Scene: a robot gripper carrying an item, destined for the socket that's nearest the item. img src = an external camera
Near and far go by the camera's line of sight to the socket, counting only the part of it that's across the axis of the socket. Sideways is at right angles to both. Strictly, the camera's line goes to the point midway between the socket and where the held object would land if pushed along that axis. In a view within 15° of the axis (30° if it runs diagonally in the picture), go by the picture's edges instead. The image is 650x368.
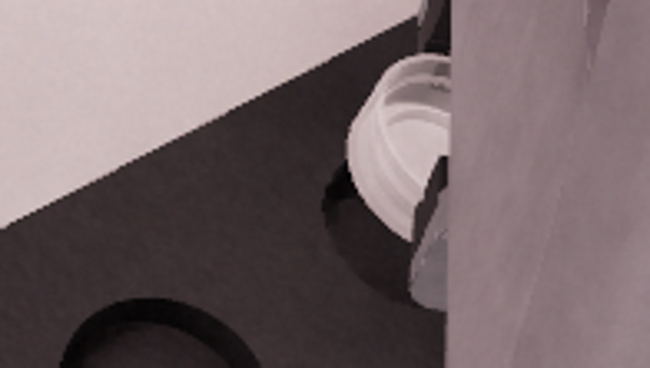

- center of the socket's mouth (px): (408, 229)
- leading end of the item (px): (430, 178)
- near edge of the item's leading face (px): (387, 230)
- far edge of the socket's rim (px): (447, 180)
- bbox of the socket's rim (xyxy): [322, 153, 490, 310]
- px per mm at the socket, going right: 5.8
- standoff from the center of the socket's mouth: 12.7 mm
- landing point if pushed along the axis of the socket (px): (394, 222)
